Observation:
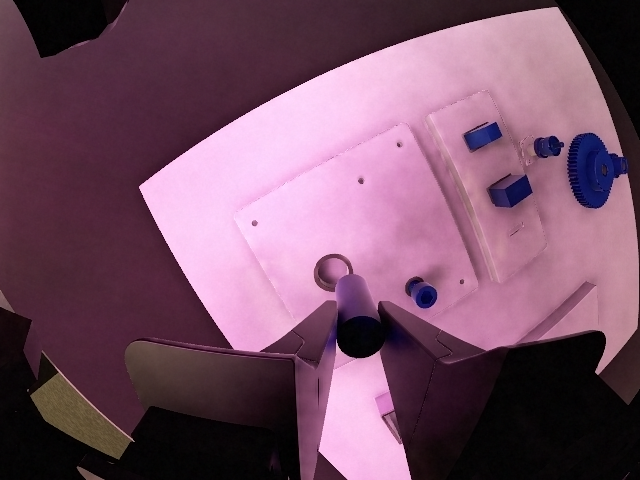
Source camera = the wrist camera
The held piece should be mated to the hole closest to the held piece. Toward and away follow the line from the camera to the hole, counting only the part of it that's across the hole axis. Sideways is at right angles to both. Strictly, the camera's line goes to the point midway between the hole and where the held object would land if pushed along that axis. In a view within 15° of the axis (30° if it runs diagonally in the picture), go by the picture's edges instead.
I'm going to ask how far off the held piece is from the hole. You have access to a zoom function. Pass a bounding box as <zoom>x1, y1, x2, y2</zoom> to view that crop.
<zoom>290, 200, 430, 340</zoom>
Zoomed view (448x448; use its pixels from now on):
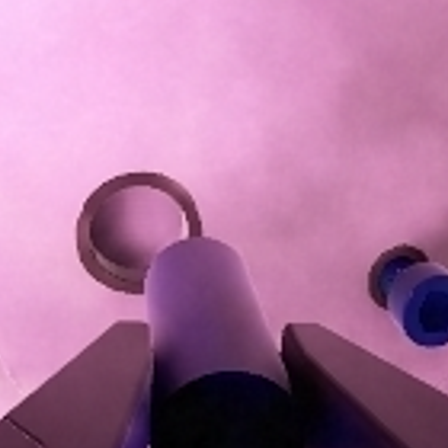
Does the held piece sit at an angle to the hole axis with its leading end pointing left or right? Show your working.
Leading end at x=197, y=286
30 mm back along its center line: x=214, y=367
If it were straight, that would be at x=232, y=363
The difference has a component of 18.7 px left
At about 8.3 px/mm, that's 18.7 / 8.3 = 2.3 mm
Its back end leans asin(2.3 / 30) = 4° that way, so its leading end points right
Answer: right
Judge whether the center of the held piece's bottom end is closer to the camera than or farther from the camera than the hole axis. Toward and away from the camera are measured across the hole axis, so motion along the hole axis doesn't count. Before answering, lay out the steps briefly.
Leading end at x=197, y=286, hole at x=139, y=234
Gap along the axis ≈ 21.2 mm
Pushed straight in, it lands at x=180, y=248
Its miss has a component of 27.8 px farther from the camera
Scale that way ≈ 5.55 px/mm
Offset = 27.8 / 5.55 = 5.0 mm
Answer: farther
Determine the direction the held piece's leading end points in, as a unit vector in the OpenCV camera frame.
[0.04, -0.16, 0.99]
